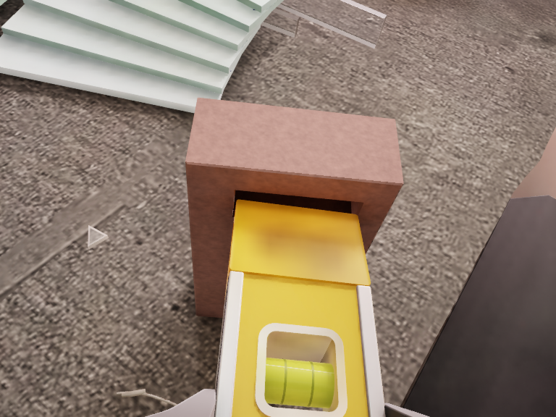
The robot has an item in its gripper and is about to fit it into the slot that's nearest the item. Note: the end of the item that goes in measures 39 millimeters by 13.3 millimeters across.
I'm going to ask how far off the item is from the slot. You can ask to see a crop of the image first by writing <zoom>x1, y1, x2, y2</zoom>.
<zoom>150, 100, 450, 400</zoom>
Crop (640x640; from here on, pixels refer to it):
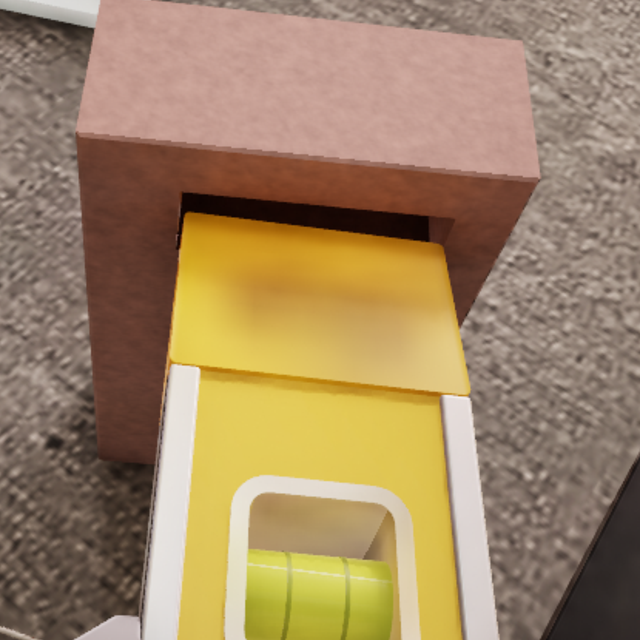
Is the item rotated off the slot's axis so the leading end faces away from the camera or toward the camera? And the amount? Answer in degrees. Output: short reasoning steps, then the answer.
Leading end at (310, 244)
50 mm back along its center line: (310, 557)
If it were straight, that would be at (302, 577)
The difference has a component of 16.4 px toward the camera
At about 2.45 px/mm, that's 16.4 / 2.45 = 6.7 mm
Its back end leans asin(6.7 / 50) = 8° that way, so its leading end points away from the camera
Answer: 8 deg away
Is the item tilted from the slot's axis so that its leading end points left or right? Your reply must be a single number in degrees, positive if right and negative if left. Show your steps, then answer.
Leading end at (310, 244)
50 mm back along its center line: (310, 557)
If it were straight, that would be at (302, 577)
The difference has a component of 6.8 px right
At about 8.18 px/mm, that's 6.8 / 8.18 = 0.8 mm
Its back end leans asin(0.8 / 50) = 1° that way, so its leading end points left
Answer: -1
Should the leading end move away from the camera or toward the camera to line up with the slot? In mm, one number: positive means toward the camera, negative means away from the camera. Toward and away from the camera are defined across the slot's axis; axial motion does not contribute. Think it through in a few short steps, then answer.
Leading end at (310, 244), slot at (311, 234)
Gap along the axis ≈ 2.9 mm
Pushed straight in, it lands at (310, 228)
Its miss has a component of 6.0 px toward the camera
Scale that way ≈ 3.67 px/mm
Offset = 6.0 / 3.67 = 1.6 mm
Answer: -1.6
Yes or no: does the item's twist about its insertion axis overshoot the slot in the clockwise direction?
Yes
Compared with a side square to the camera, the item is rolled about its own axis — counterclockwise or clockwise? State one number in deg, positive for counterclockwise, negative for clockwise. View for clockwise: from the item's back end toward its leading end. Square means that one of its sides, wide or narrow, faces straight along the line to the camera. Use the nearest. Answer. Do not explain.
-11
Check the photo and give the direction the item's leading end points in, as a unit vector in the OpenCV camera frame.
[0.02, -0.74, 0.67]
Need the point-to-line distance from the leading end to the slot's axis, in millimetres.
1.7
